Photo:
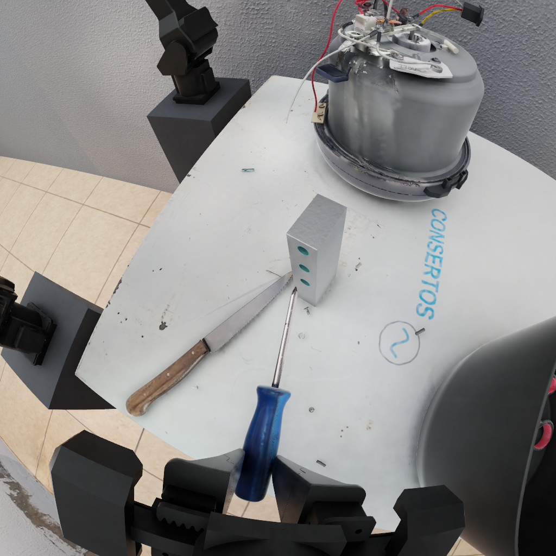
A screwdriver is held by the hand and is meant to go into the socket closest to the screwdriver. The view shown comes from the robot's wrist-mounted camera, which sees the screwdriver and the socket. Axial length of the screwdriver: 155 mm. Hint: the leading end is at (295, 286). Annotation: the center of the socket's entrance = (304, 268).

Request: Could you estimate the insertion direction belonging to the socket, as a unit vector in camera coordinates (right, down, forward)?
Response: [0.57, -0.77, 0.28]
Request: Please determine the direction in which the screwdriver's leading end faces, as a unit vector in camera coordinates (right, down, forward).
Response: [0.21, -0.94, 0.27]
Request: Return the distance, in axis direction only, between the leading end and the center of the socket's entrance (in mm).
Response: 14.8
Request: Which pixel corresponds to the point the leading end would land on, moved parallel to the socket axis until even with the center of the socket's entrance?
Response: (307, 270)
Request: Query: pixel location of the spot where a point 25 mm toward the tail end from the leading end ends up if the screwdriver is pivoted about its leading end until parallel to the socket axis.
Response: (275, 315)
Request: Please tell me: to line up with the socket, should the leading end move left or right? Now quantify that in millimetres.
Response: 2.8 mm left
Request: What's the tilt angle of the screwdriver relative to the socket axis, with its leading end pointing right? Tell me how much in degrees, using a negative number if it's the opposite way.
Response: -22.9
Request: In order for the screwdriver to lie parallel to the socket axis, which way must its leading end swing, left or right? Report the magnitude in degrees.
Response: 22.9° right
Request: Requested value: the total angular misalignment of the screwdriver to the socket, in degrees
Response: 23.0
